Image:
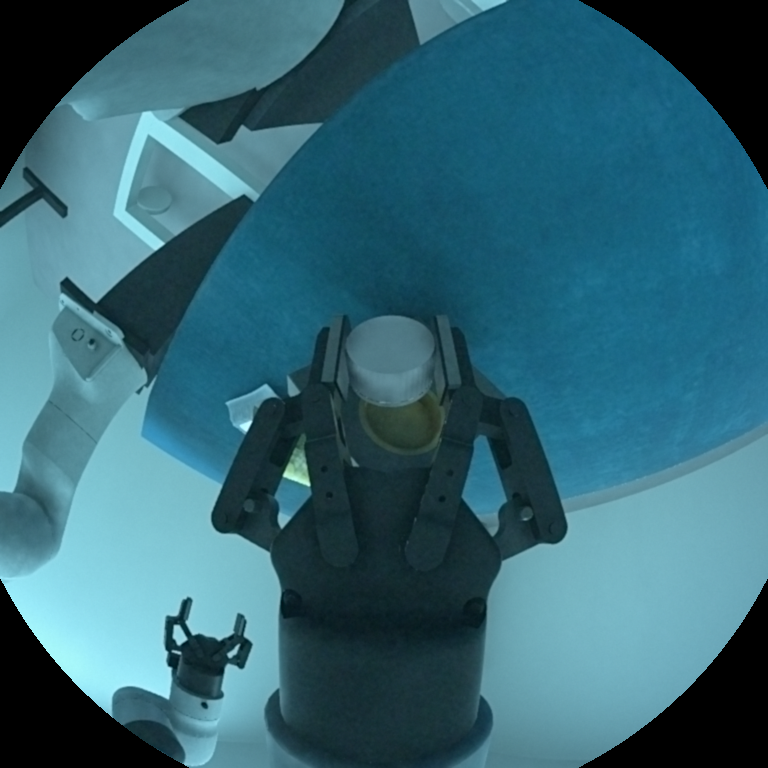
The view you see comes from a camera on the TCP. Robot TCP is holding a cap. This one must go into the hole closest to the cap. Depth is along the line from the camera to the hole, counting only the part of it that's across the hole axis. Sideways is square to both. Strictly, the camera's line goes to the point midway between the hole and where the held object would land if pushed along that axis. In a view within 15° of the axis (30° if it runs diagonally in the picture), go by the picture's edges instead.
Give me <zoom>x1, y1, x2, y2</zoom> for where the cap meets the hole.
<zoom>250, 260, 500, 510</zoom>
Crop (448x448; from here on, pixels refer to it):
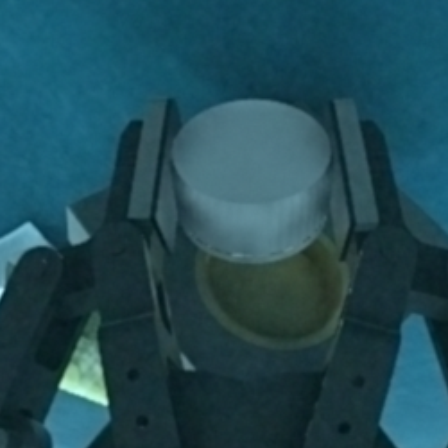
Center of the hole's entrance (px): (276, 274)
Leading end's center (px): (253, 204)
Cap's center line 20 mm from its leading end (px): (251, 149)
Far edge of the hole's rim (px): (296, 224)
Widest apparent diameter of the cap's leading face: 149 px
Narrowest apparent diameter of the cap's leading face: 109 px
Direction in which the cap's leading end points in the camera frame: [0.04, 0.66, 0.75]
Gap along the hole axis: 34.1 mm
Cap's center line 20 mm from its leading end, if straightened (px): (271, 153)
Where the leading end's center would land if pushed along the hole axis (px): (228, 270)

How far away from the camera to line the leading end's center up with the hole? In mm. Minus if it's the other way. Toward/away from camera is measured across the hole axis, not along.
+6.0

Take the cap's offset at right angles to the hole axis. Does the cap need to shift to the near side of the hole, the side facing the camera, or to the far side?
far
